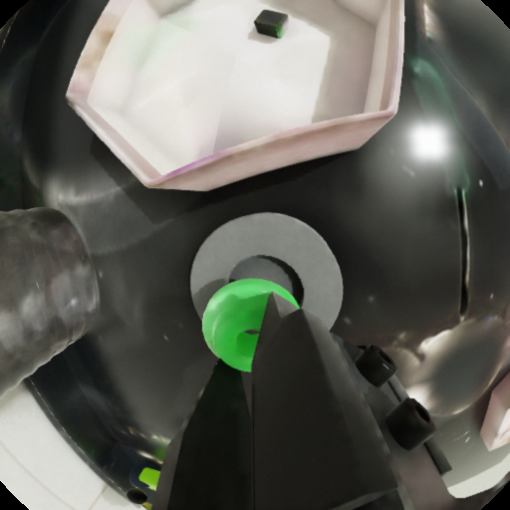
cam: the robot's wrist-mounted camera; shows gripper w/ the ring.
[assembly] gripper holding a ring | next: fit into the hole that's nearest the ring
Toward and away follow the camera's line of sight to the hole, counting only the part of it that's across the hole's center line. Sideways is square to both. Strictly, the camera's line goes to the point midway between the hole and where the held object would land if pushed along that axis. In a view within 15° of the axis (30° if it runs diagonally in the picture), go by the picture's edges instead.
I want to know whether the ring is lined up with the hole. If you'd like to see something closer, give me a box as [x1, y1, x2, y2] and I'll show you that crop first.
[180, 200, 360, 380]
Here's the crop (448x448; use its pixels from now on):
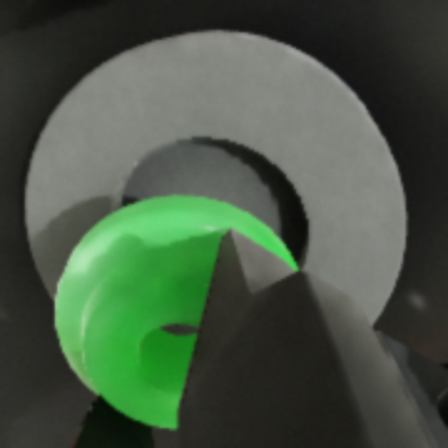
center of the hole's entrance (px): (205, 237)
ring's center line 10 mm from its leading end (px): (179, 347)
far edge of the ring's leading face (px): (144, 391)
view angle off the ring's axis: 31.2°
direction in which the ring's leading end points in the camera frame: [0.02, -0.25, 0.97]
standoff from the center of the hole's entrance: 23 mm
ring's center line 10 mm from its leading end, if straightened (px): (165, 344)
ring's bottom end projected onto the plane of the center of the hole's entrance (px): (208, 241)
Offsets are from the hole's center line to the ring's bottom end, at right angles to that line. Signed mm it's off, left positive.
-1 mm
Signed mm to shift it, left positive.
1 mm
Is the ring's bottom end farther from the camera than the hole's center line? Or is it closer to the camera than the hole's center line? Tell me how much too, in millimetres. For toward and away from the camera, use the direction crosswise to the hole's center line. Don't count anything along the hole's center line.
1 mm farther
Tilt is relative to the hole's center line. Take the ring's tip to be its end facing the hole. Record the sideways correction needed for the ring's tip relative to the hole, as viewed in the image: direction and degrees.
Right, 9.9°
